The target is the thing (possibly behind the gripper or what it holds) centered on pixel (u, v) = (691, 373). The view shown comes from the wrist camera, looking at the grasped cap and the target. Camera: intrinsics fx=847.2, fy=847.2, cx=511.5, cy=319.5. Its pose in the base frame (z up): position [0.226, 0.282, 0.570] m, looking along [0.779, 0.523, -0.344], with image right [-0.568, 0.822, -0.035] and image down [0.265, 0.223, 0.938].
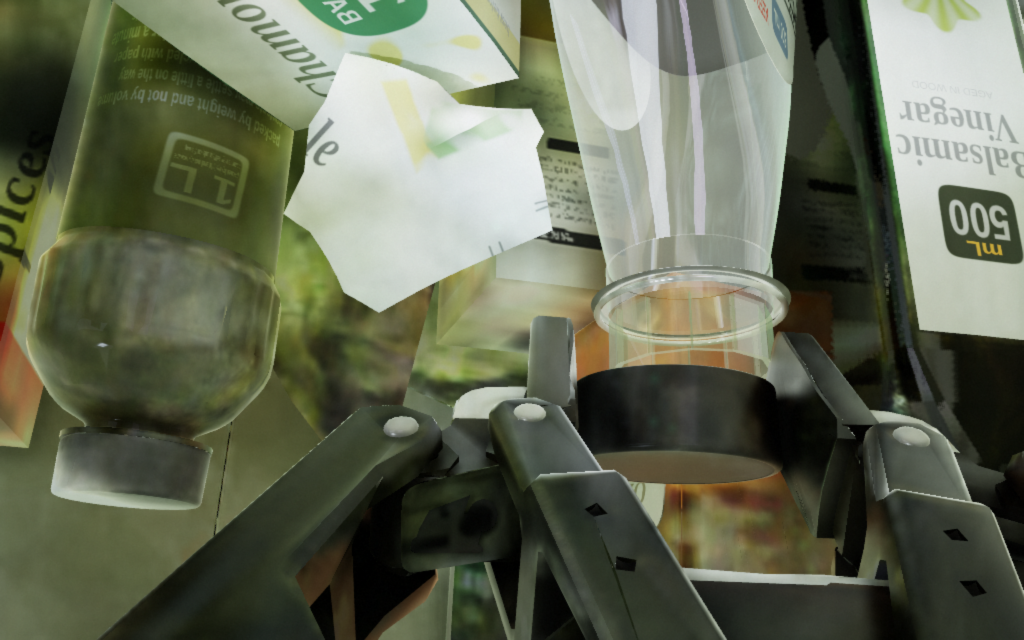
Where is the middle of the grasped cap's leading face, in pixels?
[671, 389]
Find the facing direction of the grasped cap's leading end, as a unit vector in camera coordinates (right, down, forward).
[0.04, -0.95, 0.31]
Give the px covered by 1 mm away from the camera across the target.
1.4
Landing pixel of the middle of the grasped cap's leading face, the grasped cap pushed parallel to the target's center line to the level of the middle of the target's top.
[670, 358]
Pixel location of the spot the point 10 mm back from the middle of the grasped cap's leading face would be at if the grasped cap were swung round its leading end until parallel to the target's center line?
[672, 441]
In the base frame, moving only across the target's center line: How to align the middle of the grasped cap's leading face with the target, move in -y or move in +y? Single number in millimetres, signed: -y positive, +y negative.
-11
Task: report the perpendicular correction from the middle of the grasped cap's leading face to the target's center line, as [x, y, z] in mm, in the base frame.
[4.6, 10.5, 0.0]
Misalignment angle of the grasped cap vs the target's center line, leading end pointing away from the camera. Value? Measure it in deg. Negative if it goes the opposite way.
-2
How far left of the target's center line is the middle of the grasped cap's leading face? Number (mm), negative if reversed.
4
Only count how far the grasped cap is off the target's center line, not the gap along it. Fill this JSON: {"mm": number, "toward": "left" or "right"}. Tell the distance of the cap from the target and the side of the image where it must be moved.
{"mm": 4, "toward": "right"}
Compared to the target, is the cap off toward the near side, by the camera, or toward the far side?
Toward the near side, 11 mm.
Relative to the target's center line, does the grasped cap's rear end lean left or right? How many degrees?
Left, 1 degree
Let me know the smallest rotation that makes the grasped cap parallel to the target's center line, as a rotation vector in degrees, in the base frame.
[1, -2, 0]
